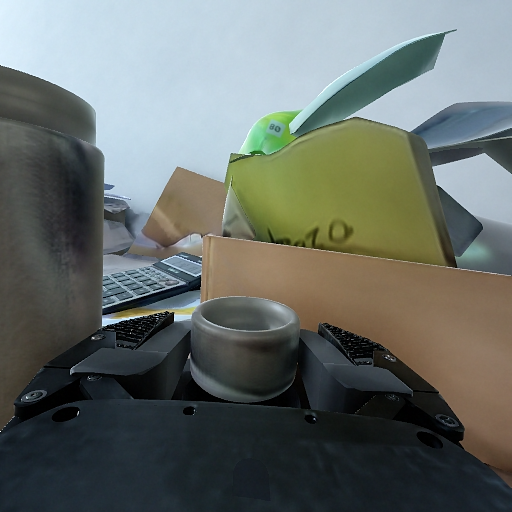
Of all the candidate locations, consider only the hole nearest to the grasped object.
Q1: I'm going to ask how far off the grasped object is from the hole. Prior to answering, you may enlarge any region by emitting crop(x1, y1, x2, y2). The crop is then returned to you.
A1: crop(120, 310, 320, 510)
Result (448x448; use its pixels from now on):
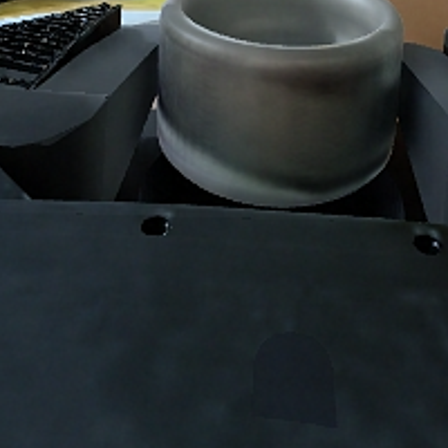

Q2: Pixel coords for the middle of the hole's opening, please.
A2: [272, 189]

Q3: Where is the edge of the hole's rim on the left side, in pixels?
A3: [141, 180]

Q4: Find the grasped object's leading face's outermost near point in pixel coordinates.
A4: [269, 212]

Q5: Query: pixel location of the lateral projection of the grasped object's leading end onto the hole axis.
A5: [274, 167]

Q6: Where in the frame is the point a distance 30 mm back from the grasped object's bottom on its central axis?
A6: [283, 25]

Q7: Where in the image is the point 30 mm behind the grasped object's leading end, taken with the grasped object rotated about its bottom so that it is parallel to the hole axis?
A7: [284, 24]

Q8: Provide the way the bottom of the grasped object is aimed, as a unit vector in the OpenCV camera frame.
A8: [-0.07, 0.99, 0.13]

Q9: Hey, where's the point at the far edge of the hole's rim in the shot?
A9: [277, 120]

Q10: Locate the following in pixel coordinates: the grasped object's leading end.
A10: [275, 133]

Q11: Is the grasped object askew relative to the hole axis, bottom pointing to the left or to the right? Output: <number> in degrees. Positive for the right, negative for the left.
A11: 1

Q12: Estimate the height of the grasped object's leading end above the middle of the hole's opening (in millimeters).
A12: 5.8 mm

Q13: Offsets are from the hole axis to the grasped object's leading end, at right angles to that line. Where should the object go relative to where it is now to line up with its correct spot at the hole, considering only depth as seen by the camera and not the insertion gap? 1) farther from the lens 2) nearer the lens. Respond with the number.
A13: 2

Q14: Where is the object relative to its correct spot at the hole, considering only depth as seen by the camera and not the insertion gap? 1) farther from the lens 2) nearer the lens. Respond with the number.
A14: 1

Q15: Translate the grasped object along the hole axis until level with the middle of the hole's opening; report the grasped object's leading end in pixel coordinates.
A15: [274, 153]

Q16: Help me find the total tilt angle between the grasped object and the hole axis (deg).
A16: 1 degree
